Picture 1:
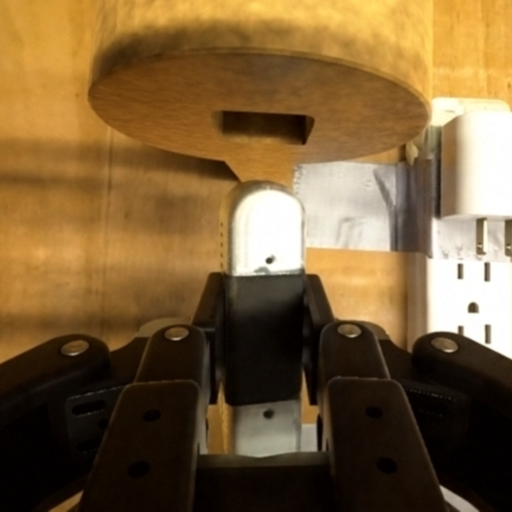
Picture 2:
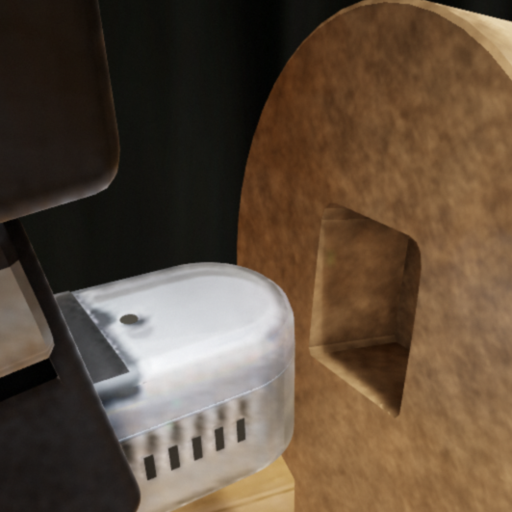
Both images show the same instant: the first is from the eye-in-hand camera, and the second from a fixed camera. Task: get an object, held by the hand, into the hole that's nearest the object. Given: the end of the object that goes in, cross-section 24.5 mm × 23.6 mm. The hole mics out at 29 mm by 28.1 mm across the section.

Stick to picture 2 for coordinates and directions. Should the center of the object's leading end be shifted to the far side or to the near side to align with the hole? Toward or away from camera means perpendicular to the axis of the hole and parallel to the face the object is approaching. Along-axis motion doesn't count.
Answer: near side

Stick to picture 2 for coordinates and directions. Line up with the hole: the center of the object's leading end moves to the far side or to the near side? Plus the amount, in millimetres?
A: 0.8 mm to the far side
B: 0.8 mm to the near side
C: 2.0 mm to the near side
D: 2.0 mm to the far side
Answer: C

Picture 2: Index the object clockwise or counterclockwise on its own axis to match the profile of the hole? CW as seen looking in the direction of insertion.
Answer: counterclockwise

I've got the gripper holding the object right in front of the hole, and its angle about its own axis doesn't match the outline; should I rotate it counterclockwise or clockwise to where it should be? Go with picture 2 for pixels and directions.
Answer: Rotate it 10° counterclockwise.

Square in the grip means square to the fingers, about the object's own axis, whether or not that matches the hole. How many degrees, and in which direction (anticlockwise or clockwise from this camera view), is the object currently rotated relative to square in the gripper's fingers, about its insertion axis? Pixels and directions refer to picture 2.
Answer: 10°, clockwise

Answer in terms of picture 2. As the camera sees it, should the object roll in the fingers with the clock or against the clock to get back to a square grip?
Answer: against the clock

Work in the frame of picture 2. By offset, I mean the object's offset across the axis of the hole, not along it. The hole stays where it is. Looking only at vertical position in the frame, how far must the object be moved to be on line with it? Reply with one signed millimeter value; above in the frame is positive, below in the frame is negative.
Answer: +4.9 mm

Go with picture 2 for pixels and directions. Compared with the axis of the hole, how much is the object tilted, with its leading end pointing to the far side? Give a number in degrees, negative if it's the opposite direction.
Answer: -3

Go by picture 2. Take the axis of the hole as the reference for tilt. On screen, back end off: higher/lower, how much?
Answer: Lower, 10°

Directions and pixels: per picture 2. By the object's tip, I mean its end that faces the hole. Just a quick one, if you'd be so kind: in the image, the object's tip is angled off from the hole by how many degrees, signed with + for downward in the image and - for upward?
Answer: -10°

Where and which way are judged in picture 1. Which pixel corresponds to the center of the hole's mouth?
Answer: [262, 129]

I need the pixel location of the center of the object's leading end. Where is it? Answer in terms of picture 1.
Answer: [261, 180]

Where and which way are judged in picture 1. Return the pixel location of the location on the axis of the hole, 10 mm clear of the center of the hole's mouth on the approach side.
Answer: [261, 164]

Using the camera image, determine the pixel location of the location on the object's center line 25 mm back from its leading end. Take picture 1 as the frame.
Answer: [260, 262]

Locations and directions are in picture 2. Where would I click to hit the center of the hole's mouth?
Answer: [359, 305]

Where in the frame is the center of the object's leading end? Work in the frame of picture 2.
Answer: [283, 346]

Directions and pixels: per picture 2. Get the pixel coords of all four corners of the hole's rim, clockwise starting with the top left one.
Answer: [322, 197], [426, 243], [398, 421], [307, 353]

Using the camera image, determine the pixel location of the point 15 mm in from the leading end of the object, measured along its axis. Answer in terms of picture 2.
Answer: [190, 378]

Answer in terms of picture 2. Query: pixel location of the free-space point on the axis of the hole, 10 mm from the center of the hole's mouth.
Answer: [306, 311]

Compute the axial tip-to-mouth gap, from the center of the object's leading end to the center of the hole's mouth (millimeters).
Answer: 13.7

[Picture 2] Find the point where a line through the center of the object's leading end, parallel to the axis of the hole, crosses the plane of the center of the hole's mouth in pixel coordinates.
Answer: [356, 335]

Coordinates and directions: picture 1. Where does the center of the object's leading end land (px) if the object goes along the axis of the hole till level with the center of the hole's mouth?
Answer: [263, 135]

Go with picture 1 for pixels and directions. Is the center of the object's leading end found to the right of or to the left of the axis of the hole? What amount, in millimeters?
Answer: 0.2 mm right

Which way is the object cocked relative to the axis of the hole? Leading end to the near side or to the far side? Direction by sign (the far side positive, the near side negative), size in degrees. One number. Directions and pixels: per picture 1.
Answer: -11
